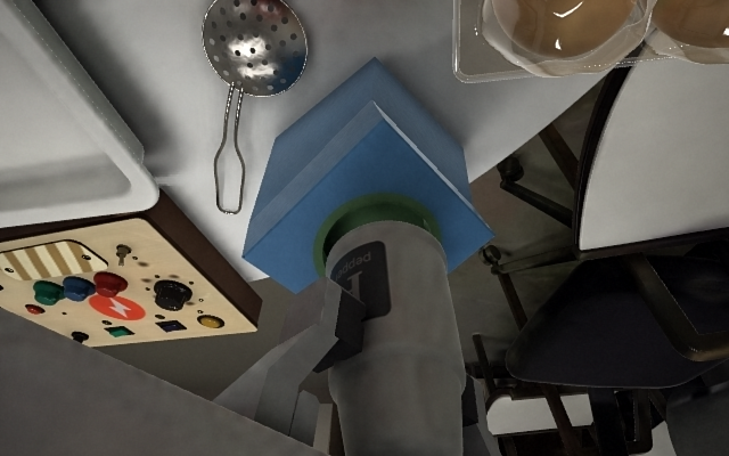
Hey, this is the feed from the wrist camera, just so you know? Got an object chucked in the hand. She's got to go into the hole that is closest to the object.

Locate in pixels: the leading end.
[386, 269]
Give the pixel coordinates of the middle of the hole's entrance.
[378, 251]
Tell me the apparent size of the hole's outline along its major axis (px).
112 px
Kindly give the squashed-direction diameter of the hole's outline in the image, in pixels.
92 px
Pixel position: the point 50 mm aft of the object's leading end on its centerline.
[397, 386]
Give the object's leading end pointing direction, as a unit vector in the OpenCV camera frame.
[-0.02, -0.59, 0.81]
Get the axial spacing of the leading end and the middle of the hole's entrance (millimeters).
17 mm
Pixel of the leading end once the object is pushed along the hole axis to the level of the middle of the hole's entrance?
[378, 245]
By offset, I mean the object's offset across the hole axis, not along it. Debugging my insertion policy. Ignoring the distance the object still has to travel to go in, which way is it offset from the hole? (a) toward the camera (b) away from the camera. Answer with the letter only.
a
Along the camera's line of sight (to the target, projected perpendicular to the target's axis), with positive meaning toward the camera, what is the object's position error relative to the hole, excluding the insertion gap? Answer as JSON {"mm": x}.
{"mm": 3}
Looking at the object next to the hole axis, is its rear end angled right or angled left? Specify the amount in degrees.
Left, 8 degrees
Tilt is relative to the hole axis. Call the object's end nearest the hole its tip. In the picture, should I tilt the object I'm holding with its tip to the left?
Yes
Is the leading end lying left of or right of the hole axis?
Right
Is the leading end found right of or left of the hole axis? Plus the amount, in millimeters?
Right, 1 mm
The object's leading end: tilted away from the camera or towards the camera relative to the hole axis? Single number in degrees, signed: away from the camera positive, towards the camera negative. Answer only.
-4
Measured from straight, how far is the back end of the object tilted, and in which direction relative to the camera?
4°, away from the camera
